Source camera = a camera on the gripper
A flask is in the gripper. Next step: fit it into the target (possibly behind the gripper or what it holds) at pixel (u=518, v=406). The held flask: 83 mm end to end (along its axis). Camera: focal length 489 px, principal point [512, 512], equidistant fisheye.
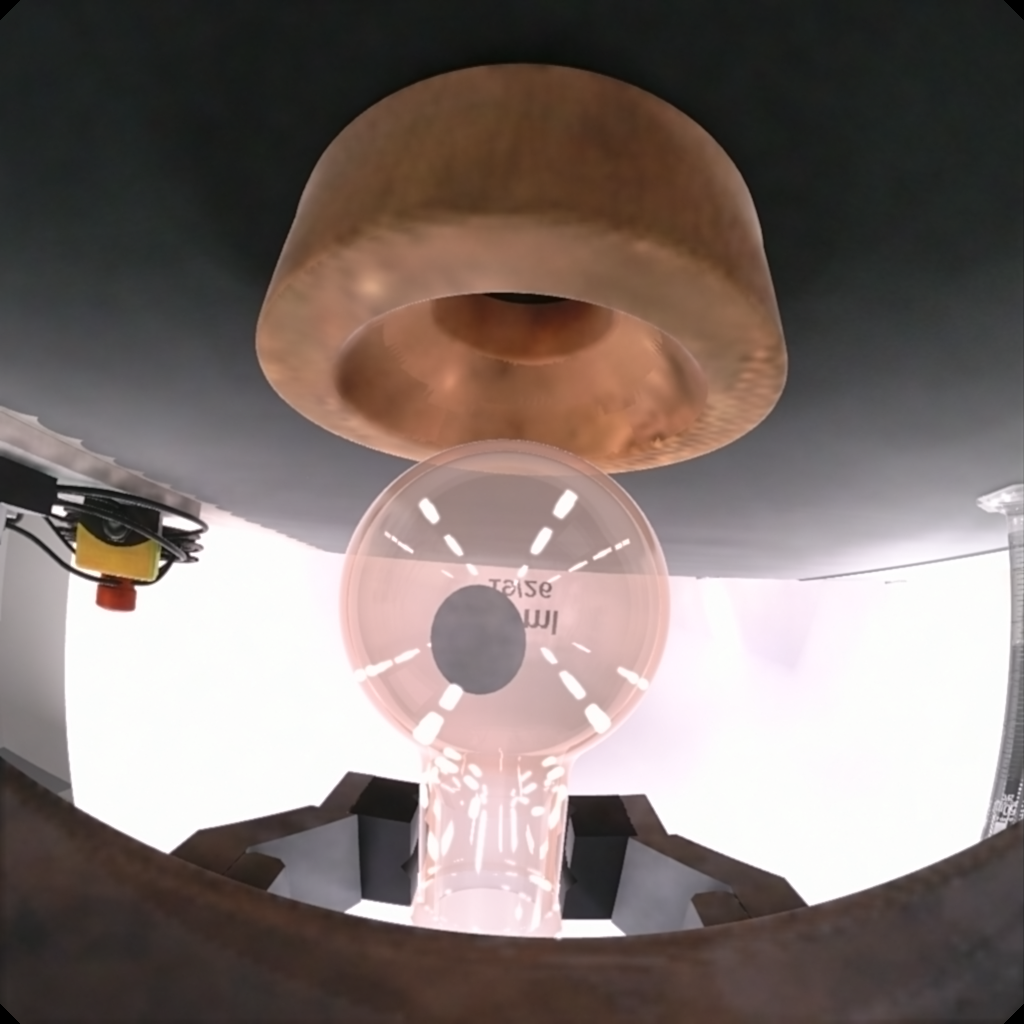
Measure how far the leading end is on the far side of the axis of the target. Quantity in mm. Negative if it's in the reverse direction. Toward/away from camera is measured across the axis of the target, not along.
6

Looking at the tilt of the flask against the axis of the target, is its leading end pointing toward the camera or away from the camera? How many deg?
Toward, 1.8 degrees

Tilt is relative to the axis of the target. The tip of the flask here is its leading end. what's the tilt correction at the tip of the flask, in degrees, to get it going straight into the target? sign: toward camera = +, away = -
-1.8°

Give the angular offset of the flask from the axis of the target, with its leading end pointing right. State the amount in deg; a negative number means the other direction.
-0.5

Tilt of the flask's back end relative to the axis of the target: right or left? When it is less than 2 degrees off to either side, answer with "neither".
neither

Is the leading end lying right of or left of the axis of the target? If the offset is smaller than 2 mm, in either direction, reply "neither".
neither
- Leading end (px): [513, 447]
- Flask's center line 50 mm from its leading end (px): [495, 758]
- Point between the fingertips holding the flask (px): [494, 819]
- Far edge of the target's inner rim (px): [514, 461]
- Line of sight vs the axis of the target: 66.5 degrees

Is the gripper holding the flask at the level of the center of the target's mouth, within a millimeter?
No
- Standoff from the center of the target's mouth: 4 mm
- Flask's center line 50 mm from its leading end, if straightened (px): [493, 761]
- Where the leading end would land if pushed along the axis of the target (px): [515, 421]
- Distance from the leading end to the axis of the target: 6 mm
